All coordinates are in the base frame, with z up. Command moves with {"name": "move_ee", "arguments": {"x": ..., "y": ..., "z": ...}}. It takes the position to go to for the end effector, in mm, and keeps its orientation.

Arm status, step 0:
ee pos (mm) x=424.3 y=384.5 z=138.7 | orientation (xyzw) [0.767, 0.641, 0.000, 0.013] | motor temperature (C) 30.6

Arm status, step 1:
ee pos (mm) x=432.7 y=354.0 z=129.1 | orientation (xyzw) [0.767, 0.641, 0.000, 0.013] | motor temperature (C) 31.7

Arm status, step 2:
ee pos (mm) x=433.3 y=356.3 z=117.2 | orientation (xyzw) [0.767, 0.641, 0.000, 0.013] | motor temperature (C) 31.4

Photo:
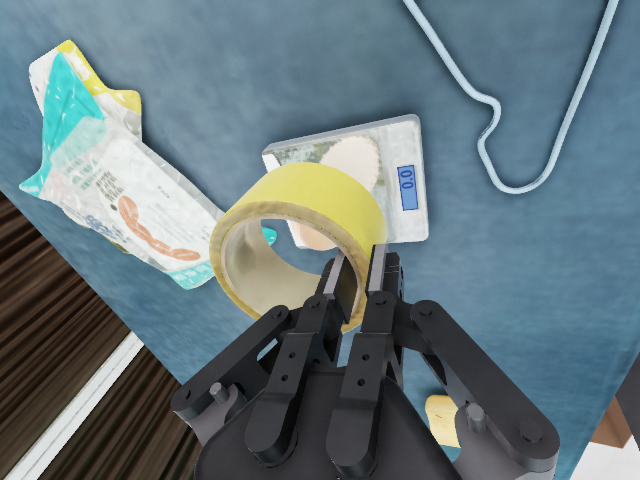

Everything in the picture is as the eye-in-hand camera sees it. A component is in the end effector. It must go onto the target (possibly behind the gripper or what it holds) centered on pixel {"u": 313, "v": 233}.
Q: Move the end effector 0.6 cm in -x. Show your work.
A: Now at x=433.3 y=356.3 z=117.2
Move by x=-6.0 y=0.0 z=0.0
x: 433.3 - 6.0 = 427.3
y: 356.3 + 0.0 = 356.3
z: 117.2 + 0.0 = 117.2
Answer: {"name": "move_ee", "arguments": {"x": 427.3, "y": 356.3, "z": 117.2}}
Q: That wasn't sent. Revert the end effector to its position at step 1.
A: {"name": "move_ee", "arguments": {"x": 432.7, "y": 354.0, "z": 129.1}}
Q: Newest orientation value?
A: [0.767, 0.641, 0.000, 0.013]
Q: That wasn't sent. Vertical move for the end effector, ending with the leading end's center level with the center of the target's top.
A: {"name": "move_ee", "arguments": {"x": 433.3, "y": 356.3, "z": 112.9}}
